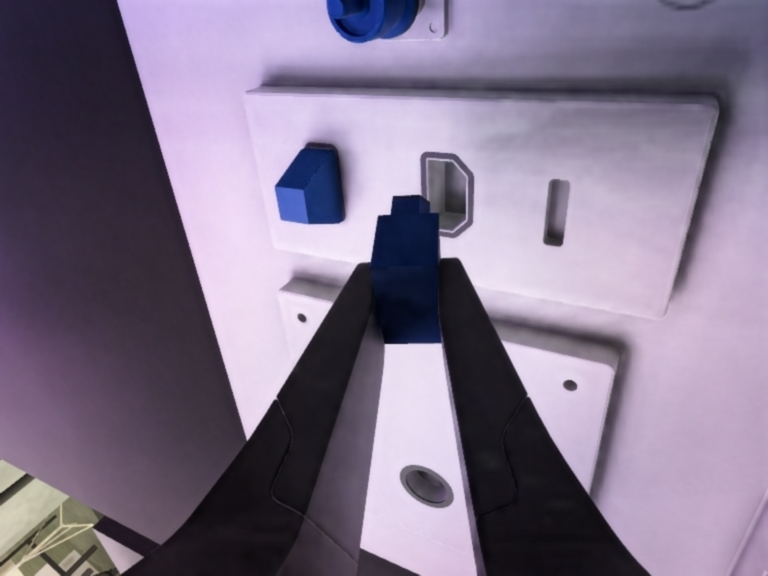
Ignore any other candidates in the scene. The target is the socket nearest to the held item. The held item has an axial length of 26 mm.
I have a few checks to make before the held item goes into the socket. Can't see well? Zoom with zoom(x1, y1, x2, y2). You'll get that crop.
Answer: zoom(300, 90, 520, 310)
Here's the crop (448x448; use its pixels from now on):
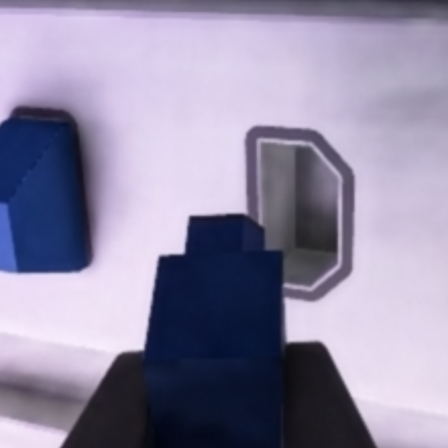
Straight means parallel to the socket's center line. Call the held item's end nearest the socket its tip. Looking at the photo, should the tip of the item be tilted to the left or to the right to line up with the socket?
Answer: To the right.
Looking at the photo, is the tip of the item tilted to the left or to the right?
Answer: To the left.
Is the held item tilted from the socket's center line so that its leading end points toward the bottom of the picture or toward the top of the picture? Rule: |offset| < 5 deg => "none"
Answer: Up
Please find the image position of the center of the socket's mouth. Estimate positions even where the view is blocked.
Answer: (299, 219)
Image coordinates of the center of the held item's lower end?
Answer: (231, 277)
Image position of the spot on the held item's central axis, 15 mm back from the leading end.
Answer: (225, 365)
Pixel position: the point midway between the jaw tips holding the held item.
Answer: (214, 377)
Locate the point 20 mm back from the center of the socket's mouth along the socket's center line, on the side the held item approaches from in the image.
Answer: (234, 283)
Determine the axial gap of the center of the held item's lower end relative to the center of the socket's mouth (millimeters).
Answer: 19.4
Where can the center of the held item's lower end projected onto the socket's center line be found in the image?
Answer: (236, 280)
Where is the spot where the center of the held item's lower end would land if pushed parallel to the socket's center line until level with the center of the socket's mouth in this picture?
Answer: (294, 216)
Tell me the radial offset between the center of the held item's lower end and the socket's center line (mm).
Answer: 0.7
